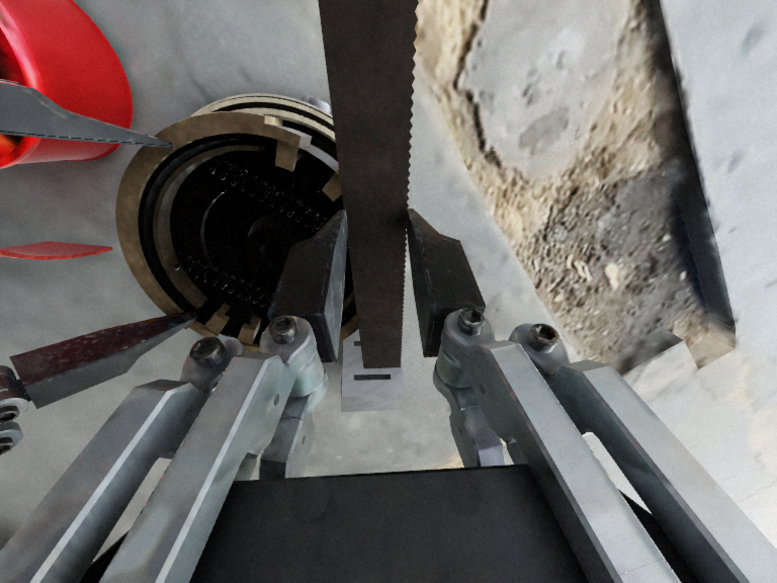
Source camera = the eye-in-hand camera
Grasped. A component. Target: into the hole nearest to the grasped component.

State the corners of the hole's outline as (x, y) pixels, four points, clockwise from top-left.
(353, 374), (390, 374), (390, 379), (353, 380)

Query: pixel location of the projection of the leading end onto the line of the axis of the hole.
(375, 365)

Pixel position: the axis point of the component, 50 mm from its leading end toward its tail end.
(380, 318)

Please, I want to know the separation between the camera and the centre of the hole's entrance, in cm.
21.5 cm

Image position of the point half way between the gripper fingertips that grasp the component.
(376, 214)

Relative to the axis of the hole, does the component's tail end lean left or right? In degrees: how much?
left, 10°

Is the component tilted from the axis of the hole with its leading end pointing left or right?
right

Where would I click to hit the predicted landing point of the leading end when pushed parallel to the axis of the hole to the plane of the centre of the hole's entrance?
(378, 379)

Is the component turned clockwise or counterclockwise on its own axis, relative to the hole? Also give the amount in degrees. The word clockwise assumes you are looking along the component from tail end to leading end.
clockwise, 2°

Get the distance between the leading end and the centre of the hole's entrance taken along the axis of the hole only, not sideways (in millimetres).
23.9 mm

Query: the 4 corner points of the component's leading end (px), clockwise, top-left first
(363, 366), (400, 365), (400, 367), (363, 368)

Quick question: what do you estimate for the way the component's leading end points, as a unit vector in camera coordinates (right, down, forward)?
[0.00, 0.73, 0.69]

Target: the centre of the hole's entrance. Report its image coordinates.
(372, 377)

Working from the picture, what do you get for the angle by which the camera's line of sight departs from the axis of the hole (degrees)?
20°

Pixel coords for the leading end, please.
(382, 367)

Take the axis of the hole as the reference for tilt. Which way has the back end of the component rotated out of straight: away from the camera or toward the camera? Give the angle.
Away from the camera, 8°

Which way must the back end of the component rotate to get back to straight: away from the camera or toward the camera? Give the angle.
Toward the camera, 8°
